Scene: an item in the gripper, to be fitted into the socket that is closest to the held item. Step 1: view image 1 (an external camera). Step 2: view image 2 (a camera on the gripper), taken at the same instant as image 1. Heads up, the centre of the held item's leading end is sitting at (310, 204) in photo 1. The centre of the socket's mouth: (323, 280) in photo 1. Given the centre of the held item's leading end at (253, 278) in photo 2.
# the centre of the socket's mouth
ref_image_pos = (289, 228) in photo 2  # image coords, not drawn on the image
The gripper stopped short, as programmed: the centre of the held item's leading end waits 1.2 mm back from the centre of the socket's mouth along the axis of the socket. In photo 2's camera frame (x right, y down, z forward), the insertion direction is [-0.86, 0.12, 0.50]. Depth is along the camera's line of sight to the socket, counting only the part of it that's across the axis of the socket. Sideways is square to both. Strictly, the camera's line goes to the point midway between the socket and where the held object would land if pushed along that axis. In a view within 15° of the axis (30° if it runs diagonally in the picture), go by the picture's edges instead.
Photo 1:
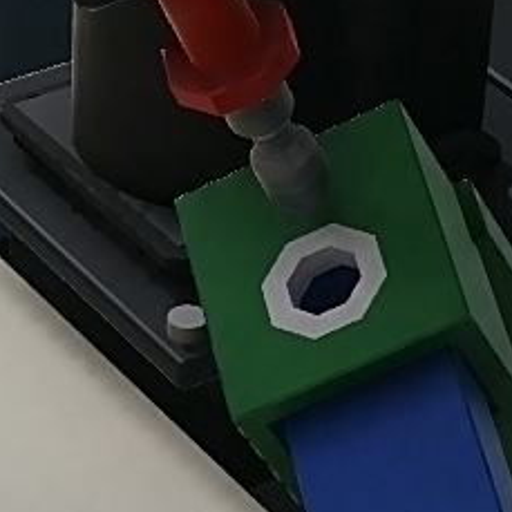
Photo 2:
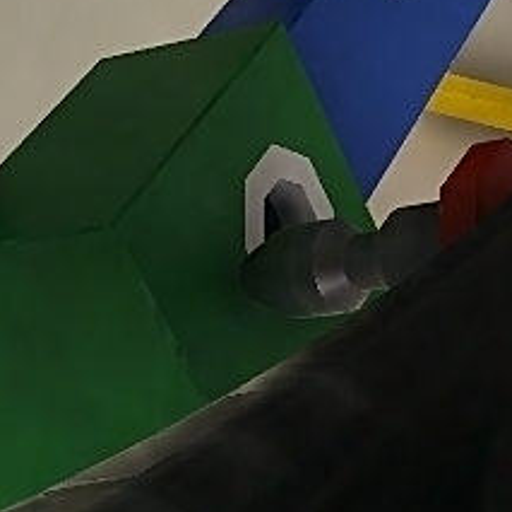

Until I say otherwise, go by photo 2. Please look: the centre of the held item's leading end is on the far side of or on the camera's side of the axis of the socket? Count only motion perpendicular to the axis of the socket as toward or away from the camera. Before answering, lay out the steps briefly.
Photo 2: leading end at (253, 278), socket at (289, 228)
Photo 1: leading end at (310, 204), socket at (323, 280)
Let g be the gap along the axis, d the offset away from photo 2's camera, and s the offset downward in photo 2
s ≈ 3.0 mm
In photo 2 it looks -2.8 mm out along the axis: 0.84 g + 0.54 d - 0.01 s = -2.8
In photo 1 it looks 6.1 mm out along the axis: 0.65 g - 0.53 d + 0.55 s = 6.1
Solving: g = 1.2 mm, d = -7.0 mm
Final answer: Camera's side
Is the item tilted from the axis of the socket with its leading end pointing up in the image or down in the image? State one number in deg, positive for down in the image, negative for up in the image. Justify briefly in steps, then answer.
Leading end at (253, 278)
10 mm back along its center line: (375, 260)
If it were straight, that would be at (385, 261)
The difference has a component of 2.1 px up in the image
At about 16.19 px/mm, that's 2.1 / 16.19 = 0.1 mm
Its rear end leans asin(0.1 / 10) = 1° that way, so its leading end points down in the image
Final answer: 1
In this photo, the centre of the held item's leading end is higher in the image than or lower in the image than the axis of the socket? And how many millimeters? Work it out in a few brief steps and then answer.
Leading end at (253, 278), socket at (289, 228)
Gap along the axis ≈ 1.2 mm
Pushed straight in, it lands at (238, 280)
Its miss has a component of 44.0 px down in the image
Scale that way ≈ 14.92 px/mm
Offset = 44.0 / 14.92 = 2.9 mm
Final answer: Lower, 2.9 mm
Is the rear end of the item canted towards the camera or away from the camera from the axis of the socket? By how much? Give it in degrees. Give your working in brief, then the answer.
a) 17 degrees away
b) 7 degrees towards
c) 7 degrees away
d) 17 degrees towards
If it were straight, the item would be seen about 56° from end-on
It's seen about 49° from end-on
Its rear end leans 56 - 49 = 7° towards the camera, so its leading end points away from the camera
Final answer: b
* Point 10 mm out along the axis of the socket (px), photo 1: (279, 218)
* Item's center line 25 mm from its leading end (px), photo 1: (209, 13)
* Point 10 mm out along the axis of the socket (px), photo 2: (415, 210)
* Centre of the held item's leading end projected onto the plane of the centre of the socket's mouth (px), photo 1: (316, 211)
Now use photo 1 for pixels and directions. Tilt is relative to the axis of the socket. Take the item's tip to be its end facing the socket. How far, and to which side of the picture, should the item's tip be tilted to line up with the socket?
5° to the right
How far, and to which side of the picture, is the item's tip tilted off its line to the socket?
5° to the left
